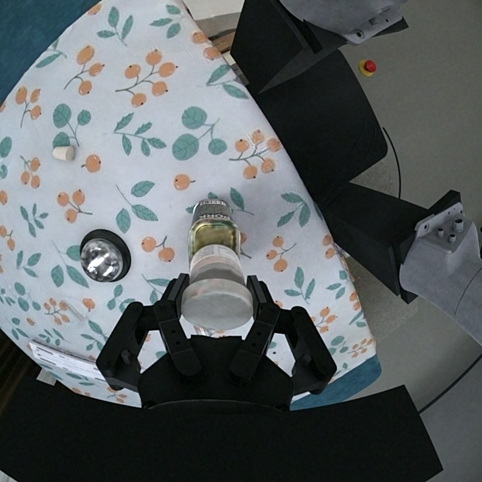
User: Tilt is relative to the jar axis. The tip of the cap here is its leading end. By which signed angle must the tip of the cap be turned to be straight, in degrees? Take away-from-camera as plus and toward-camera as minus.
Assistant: +18.8°

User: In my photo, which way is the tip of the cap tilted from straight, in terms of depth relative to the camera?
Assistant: Toward the camera

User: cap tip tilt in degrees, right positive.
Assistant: 5.6

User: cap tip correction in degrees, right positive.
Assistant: -5.6
